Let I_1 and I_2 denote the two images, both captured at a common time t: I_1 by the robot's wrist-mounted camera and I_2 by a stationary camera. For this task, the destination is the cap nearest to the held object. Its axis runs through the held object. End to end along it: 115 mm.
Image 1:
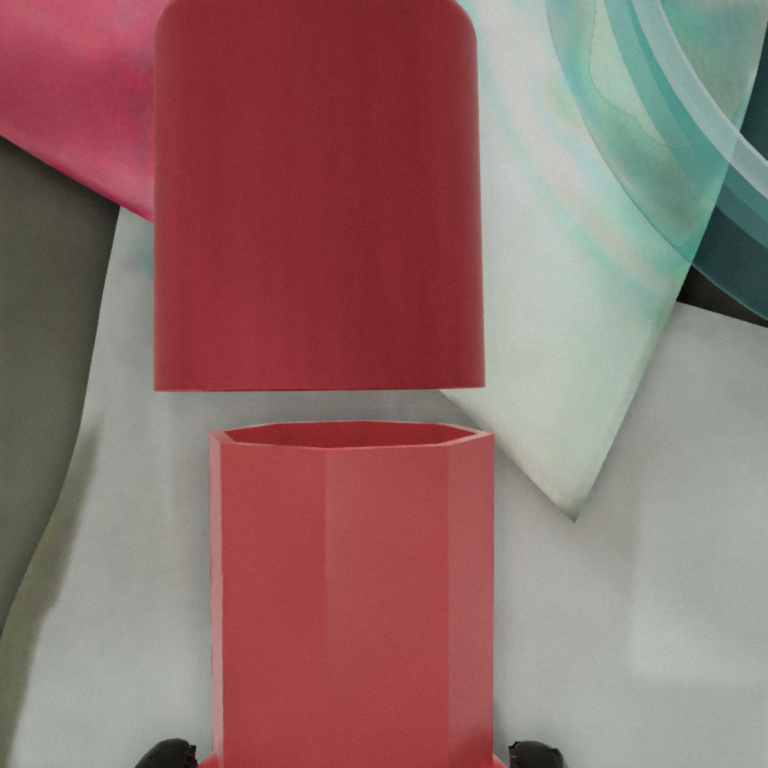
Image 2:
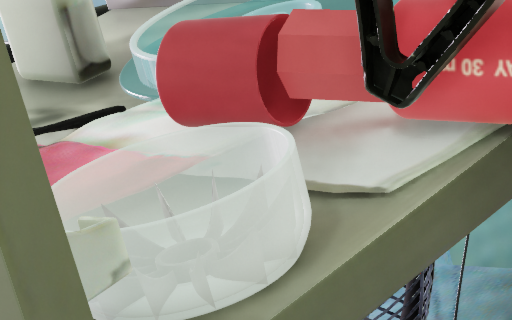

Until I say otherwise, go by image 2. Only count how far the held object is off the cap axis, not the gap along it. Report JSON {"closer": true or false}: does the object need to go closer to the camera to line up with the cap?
{"closer": true}
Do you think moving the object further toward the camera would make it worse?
No
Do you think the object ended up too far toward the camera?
No
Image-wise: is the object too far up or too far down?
Too far up
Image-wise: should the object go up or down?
Down
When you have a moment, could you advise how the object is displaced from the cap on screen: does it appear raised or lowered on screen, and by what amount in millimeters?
Raised, 4.7 mm
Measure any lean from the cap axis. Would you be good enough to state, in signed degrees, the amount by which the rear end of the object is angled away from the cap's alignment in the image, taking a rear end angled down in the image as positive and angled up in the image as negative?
+3°
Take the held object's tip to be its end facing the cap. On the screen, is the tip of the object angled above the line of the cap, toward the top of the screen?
Yes
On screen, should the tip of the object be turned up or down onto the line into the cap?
down
